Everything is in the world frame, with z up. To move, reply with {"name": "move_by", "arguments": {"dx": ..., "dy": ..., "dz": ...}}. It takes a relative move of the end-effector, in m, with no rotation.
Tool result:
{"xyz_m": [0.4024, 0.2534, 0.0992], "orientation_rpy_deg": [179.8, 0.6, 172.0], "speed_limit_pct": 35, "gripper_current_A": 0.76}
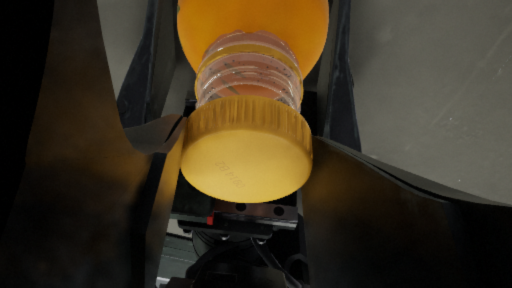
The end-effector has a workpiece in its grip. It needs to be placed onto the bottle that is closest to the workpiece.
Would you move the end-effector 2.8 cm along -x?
{"name": "move_by", "arguments": {"dx": -0.0280, "dy": 0.0000, "dz": 0.0000}}
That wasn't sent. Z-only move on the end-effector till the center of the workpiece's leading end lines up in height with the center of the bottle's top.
{"name": "move_by", "arguments": {"dx": 0.0000, "dy": 0.0000, "dz": -0.0141}}
